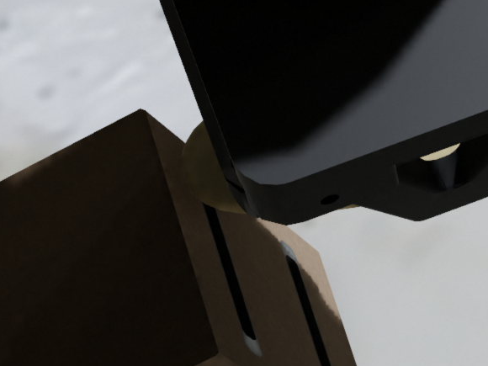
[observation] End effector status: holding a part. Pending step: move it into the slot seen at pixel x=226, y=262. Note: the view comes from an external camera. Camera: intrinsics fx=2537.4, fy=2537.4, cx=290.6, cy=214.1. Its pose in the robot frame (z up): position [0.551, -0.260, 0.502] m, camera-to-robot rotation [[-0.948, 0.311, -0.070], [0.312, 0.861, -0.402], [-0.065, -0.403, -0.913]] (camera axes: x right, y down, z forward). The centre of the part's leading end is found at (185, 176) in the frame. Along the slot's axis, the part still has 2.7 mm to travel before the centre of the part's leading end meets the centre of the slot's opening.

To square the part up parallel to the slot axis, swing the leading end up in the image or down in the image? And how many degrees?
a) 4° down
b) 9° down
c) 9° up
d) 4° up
b
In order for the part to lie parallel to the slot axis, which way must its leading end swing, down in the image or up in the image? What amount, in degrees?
down, 9°
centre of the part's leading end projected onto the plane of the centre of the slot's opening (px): (171, 183)
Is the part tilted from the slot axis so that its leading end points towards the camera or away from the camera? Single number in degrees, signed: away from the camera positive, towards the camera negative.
-19
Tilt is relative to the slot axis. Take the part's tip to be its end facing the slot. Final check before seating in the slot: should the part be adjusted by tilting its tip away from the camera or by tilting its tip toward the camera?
It should be adjusted by tilting its tip 19° away from the camera.
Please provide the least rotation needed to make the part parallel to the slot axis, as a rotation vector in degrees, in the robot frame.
[0, 21, 0]
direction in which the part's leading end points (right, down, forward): [-0.95, 0.31, -0.08]
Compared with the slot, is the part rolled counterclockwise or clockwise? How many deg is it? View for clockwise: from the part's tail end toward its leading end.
0°
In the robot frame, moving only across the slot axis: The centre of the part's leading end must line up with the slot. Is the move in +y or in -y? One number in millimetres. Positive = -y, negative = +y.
-10.8
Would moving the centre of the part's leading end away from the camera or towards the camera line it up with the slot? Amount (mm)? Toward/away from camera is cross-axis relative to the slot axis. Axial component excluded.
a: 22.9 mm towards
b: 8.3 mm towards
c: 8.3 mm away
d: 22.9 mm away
c
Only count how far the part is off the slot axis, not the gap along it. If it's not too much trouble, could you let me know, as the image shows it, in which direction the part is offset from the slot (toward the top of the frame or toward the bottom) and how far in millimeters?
Toward the top of the frame, 15.9 mm
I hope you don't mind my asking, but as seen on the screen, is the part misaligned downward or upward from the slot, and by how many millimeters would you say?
Upward, 15.9 mm
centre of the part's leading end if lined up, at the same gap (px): (240, 255)
